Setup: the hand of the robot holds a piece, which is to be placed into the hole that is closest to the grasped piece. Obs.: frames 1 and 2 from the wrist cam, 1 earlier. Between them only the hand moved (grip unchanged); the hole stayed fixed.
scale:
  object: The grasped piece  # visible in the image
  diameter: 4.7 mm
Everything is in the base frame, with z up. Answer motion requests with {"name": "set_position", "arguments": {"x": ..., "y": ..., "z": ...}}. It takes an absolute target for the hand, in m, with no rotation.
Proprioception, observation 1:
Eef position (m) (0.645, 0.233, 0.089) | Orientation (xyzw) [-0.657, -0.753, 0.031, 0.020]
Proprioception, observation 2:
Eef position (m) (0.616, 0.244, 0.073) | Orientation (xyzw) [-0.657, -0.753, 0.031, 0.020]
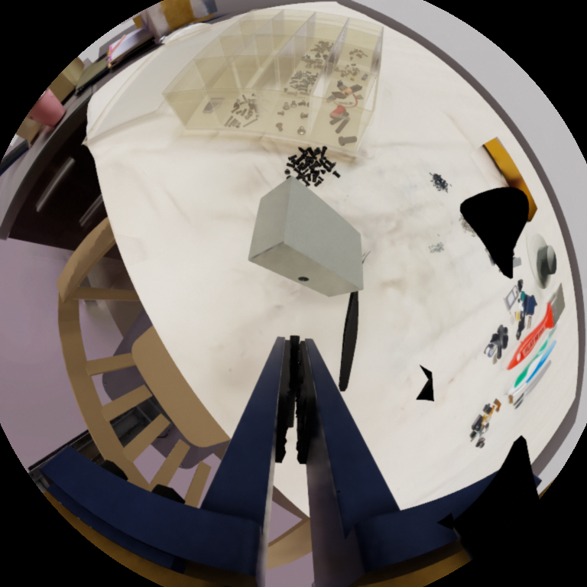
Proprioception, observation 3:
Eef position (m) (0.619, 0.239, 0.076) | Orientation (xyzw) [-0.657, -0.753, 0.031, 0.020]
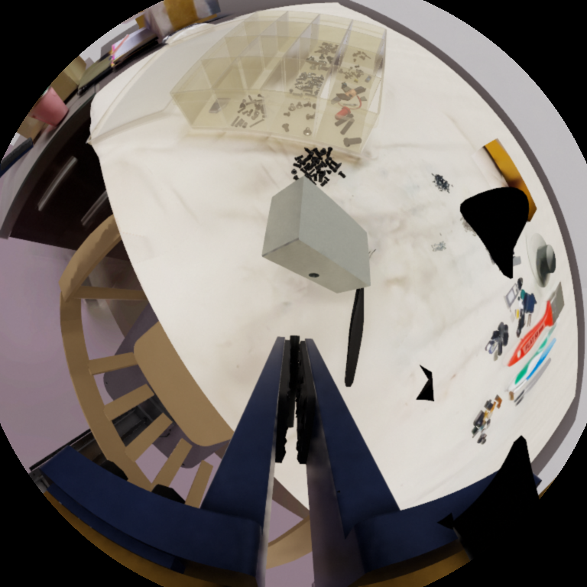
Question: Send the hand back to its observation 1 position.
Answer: {"name": "set_position", "arguments": {"x": 0.645, "y": 0.233, "z": 0.089}}
